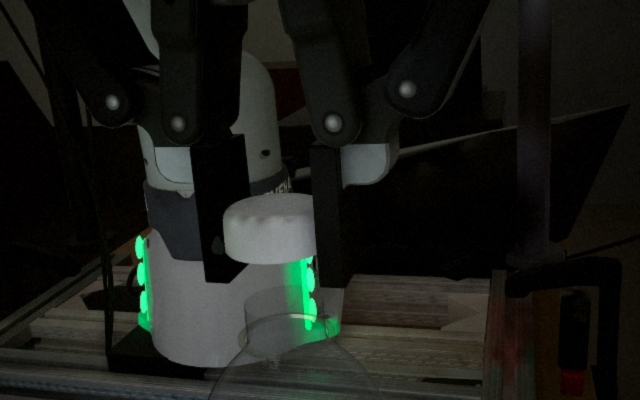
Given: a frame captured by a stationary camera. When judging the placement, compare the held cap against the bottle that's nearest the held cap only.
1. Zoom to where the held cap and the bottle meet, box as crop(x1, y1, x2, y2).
crop(150, 170, 370, 390)
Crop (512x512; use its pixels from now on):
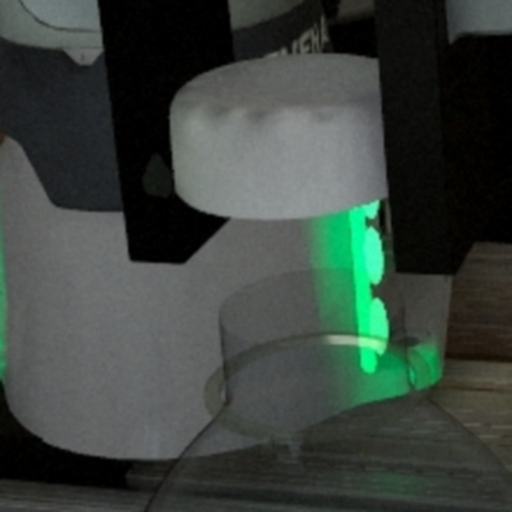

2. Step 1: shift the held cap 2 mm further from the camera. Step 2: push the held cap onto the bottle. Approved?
Yes. It's already straight, so go ahead.
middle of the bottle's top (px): (310, 304)
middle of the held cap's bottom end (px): (297, 177)
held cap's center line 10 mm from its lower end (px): (290, 95)
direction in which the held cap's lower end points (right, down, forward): [0.07, 0.96, 0.26]
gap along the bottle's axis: 17 mm
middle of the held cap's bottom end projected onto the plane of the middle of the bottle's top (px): (309, 311)
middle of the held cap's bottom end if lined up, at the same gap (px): (299, 171)
